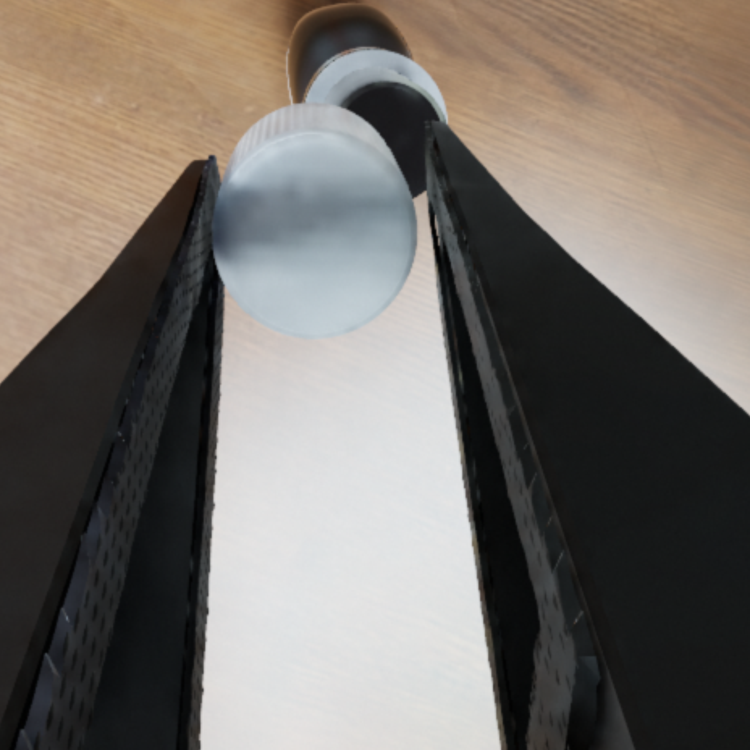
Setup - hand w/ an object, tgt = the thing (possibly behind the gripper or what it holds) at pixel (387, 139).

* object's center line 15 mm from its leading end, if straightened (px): (315, 223)

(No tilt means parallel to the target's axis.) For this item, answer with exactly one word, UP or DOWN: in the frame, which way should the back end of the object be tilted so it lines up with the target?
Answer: UP

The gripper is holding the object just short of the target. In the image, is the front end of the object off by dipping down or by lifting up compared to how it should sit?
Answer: up
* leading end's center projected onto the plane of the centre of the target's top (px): (311, 185)

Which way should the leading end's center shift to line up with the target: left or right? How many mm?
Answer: right, 13.6 mm

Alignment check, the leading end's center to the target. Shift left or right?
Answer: right
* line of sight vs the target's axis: 15 degrees
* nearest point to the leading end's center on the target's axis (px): (390, 143)
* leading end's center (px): (311, 191)

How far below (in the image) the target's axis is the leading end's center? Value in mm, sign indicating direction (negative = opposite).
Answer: 7.8

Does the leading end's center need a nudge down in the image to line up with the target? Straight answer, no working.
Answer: no

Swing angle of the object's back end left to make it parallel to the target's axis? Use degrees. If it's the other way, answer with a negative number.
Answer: 0

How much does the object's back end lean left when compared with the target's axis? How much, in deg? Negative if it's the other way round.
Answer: 0

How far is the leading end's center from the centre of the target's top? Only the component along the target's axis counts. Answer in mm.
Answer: Hard to tell from nearly end-on: probably 0 to 7 mm. A look from the side would help.
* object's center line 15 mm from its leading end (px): (315, 232)
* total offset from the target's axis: 15.7 mm
